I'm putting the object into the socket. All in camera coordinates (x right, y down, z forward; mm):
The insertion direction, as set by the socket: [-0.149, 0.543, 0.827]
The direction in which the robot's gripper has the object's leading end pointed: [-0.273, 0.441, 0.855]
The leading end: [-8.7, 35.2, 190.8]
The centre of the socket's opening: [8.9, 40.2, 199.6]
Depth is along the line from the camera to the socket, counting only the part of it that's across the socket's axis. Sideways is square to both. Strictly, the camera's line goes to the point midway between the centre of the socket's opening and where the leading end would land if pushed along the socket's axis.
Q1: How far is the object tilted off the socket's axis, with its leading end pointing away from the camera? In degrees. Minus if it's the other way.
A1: 3
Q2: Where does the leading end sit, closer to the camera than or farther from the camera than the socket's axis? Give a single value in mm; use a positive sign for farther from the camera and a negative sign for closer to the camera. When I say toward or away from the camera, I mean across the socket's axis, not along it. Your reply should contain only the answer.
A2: -7.1
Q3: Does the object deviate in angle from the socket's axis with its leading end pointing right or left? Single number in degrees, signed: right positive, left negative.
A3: -9
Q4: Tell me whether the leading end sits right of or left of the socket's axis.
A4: Left
